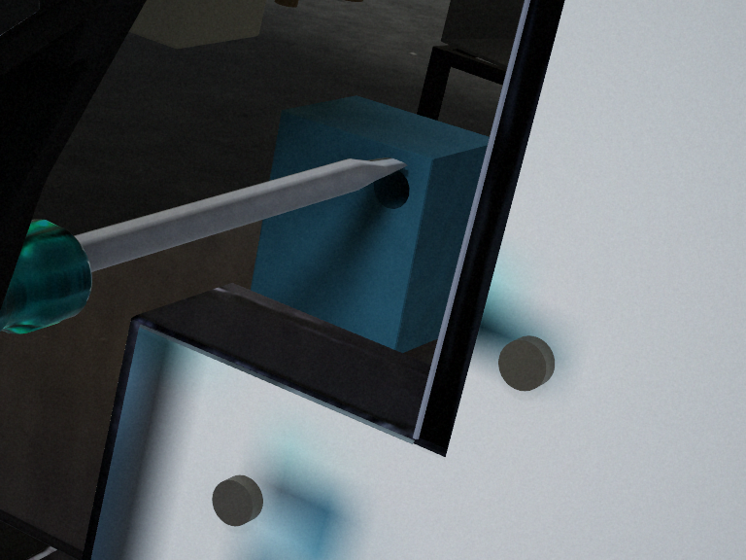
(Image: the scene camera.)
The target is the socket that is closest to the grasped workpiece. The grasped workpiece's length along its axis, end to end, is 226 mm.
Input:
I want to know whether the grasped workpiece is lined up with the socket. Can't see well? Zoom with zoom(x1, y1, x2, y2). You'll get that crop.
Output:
zoom(330, 70, 490, 230)
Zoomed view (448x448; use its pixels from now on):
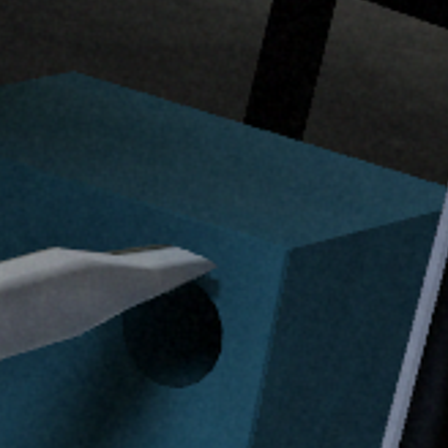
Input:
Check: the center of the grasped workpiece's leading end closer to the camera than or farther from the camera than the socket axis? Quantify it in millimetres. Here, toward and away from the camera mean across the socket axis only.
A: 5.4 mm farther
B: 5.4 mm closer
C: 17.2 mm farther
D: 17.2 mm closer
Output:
B
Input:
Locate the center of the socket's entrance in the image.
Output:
(171,330)
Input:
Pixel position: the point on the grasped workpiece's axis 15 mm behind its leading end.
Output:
(99,279)
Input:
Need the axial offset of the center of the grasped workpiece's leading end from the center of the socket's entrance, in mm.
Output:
3.1
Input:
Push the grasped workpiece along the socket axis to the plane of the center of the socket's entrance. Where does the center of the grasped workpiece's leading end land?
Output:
(206,251)
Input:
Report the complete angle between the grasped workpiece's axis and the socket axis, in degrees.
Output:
0.6
